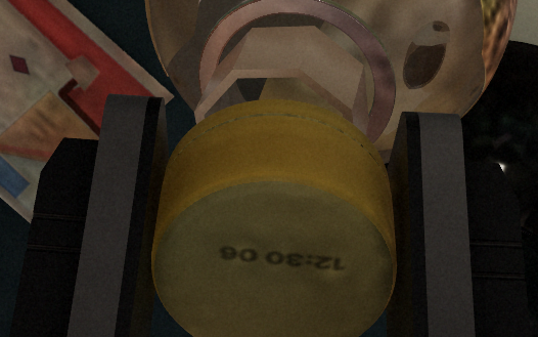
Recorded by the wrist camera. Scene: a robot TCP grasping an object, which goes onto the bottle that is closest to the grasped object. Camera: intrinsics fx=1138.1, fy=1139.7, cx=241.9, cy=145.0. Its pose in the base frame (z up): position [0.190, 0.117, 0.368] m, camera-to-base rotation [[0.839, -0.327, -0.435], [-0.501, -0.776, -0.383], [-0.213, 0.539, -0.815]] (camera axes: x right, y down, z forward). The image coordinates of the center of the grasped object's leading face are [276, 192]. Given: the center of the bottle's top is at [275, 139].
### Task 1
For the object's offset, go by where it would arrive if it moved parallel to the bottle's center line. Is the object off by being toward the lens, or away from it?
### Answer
Toward the lens, 2.5 mm.

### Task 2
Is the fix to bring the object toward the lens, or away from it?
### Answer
Away from the lens, 2.5 mm.

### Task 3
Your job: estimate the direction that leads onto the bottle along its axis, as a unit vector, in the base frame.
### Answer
[0.00, 0.00, -1.00]

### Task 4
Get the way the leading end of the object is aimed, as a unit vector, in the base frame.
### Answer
[-0.13, 0.11, -0.99]

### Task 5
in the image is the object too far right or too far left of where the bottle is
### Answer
too far right

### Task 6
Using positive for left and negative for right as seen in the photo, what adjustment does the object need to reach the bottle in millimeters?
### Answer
+2.4 mm

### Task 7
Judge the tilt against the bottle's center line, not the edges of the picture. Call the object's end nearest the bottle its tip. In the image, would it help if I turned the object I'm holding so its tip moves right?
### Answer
Yes

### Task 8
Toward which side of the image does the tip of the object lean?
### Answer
Left

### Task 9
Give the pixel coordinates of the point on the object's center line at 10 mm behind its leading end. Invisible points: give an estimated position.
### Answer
[274, 240]

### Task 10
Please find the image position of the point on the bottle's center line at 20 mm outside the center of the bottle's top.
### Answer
[246, 221]

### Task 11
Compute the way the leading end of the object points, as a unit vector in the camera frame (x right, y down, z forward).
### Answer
[0.05, -0.57, 0.82]

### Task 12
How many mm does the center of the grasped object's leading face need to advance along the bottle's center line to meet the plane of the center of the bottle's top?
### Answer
15.4 mm

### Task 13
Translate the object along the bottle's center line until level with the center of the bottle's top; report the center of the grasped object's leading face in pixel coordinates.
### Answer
[296, 131]

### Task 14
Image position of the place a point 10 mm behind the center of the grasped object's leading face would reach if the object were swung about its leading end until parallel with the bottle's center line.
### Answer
[261, 238]
